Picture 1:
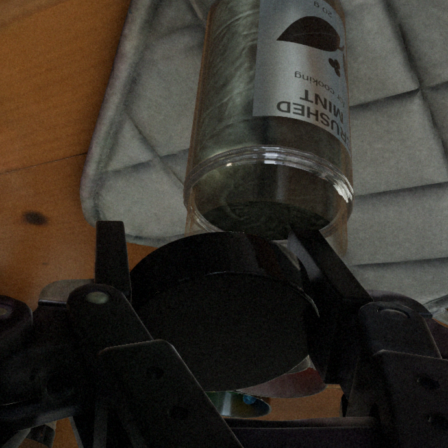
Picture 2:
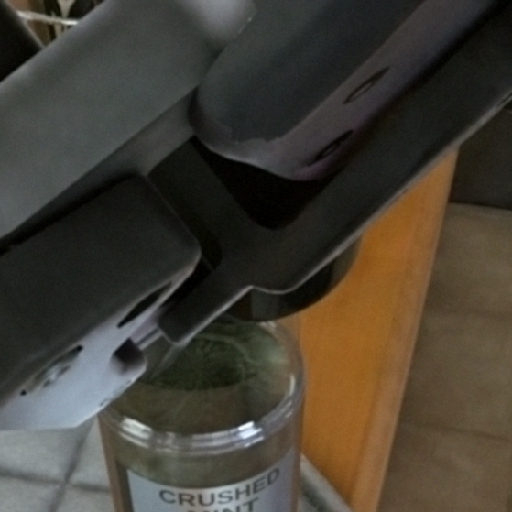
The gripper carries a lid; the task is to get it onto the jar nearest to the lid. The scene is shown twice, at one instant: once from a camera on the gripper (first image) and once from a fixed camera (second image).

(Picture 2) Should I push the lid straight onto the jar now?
Not yet. Tilt the lid's back end 18° to the far side, pivoting on its leading end. Move the lid 8.8 mm left and 7.0 mm to the near side. Then slide it straight on.
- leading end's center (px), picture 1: [213, 297]
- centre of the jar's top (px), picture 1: [263, 243]
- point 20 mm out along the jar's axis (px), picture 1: [259, 315]
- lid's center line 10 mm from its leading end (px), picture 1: [219, 330]
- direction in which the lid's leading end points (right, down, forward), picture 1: [0.02, -0.65, 0.76]
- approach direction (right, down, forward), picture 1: [0.20, -0.81, 0.56]
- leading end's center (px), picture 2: [238, 219]
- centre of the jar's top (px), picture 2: [195, 321]
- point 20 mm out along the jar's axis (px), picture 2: [189, 233]
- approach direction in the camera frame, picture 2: [0.07, 0.65, 0.75]
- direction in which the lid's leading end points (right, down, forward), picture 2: [0.04, 0.39, 0.92]
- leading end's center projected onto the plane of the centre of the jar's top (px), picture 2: [239, 296]
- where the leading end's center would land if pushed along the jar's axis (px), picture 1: [219, 235]
